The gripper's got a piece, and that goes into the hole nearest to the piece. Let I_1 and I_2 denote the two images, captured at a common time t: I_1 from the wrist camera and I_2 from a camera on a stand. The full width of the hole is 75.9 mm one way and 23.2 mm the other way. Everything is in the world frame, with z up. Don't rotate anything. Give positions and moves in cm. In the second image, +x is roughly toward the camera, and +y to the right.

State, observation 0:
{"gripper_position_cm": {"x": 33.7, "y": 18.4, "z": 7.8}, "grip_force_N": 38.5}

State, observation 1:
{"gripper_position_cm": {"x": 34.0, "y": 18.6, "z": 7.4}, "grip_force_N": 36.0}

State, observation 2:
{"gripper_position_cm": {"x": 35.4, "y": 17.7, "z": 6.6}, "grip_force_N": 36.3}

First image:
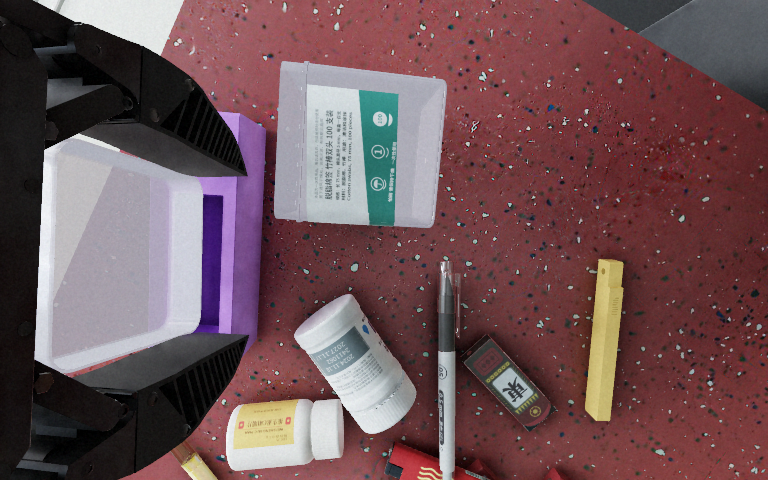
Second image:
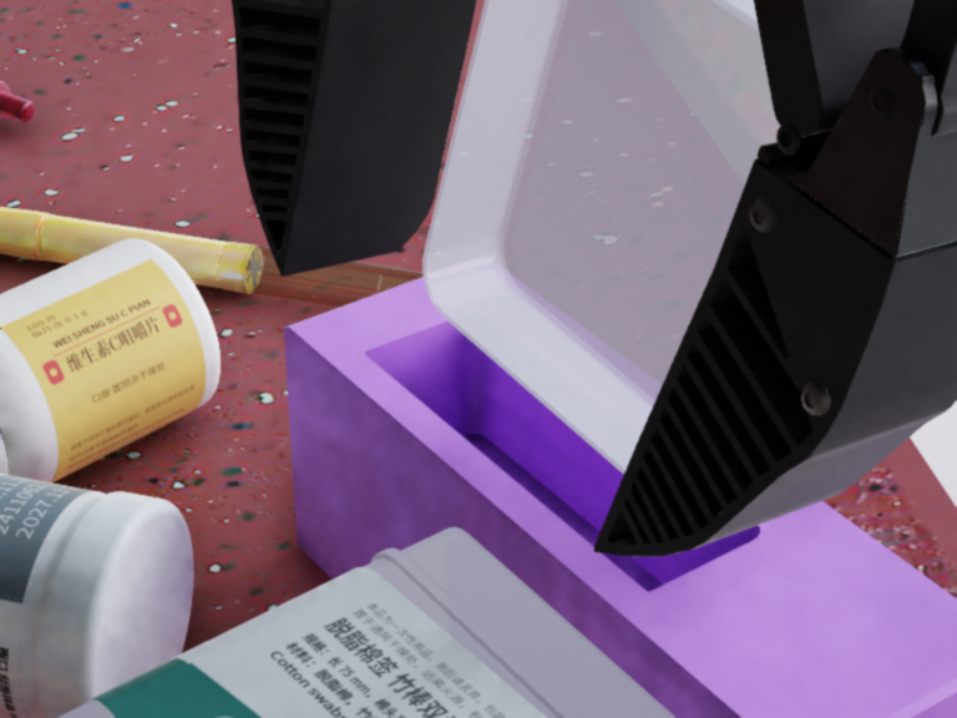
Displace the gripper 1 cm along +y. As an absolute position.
{"x": 35.4, "y": 18.7, "z": 6.6}
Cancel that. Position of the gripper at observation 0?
{"x": 33.7, "y": 18.4, "z": 7.8}
